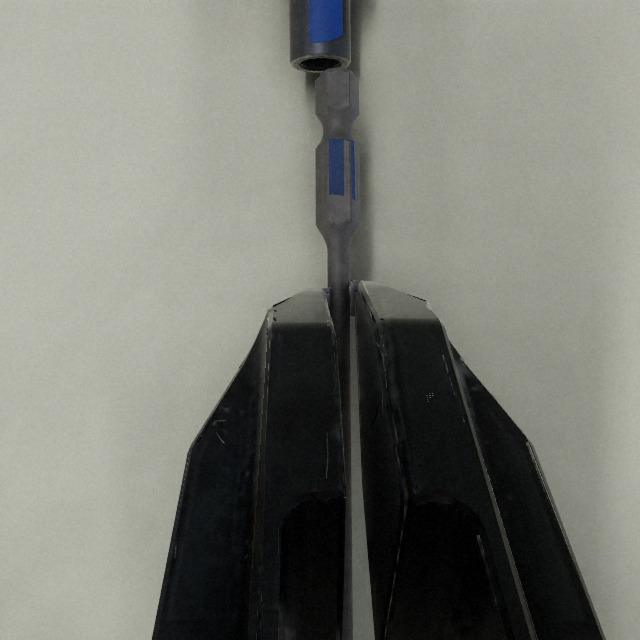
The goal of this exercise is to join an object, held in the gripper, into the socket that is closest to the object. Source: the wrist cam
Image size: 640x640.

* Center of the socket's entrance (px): (320, 64)
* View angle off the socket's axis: 74 deg
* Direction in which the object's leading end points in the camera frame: [0.00, -0.99, 0.16]
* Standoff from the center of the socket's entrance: 3.2 mm
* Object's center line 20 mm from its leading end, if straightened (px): (338, 199)
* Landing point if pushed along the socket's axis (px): (336, 55)

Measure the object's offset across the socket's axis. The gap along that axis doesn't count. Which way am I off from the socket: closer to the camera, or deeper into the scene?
Closer to the camera.

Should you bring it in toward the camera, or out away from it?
Out away from it

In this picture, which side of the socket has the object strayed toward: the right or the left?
It has strayed toward the right.

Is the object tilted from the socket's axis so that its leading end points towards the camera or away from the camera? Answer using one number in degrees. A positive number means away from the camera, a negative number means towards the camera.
+13
